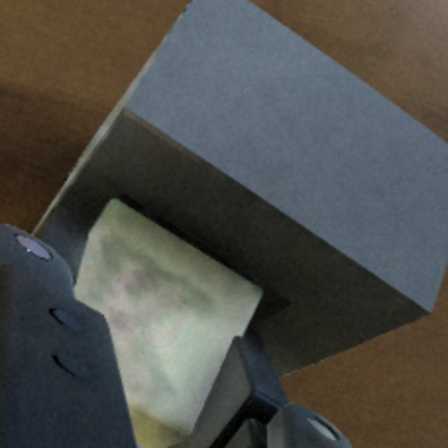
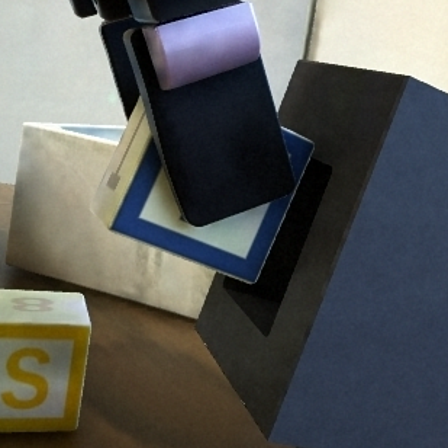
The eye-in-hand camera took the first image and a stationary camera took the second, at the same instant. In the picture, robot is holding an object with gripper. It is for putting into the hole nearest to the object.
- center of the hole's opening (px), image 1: (169, 279)
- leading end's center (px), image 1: (160, 278)
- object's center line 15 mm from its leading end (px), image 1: (123, 344)
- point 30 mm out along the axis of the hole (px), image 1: (95, 417)
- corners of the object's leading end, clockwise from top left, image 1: (113, 193), (267, 288), (199, 348), (68, 268)
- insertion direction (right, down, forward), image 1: [0.45, -0.72, 0.52]
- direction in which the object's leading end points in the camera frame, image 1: [0.45, -0.68, 0.58]
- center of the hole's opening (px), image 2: (272, 232)
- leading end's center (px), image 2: (263, 205)
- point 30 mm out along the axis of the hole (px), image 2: (133, 187)
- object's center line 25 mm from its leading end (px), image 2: (153, 157)
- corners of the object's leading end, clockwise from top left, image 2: (270, 136), (318, 143), (255, 287), (216, 259)
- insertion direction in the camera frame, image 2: [0.82, 0.31, 0.48]
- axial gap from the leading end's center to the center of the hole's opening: 3 mm
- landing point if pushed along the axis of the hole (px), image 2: (276, 209)
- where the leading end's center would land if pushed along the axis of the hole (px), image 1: (167, 264)

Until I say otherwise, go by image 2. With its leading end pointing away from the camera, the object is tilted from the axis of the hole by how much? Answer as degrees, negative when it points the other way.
-1.0

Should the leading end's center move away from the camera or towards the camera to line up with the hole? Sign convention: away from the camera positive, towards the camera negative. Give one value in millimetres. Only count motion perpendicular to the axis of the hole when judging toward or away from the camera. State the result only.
-2

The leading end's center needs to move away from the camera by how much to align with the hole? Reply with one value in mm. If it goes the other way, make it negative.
-2

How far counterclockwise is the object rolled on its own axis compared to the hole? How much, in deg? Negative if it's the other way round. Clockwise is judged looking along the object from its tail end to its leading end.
+4.8

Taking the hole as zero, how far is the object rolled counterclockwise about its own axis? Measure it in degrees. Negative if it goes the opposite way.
+4.8

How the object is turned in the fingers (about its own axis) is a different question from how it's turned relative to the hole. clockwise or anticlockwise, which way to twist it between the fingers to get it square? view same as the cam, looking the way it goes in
clockwise

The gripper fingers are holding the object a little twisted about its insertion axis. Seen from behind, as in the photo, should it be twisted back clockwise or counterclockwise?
Clockwise

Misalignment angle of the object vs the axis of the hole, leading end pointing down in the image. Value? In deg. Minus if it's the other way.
+4.4
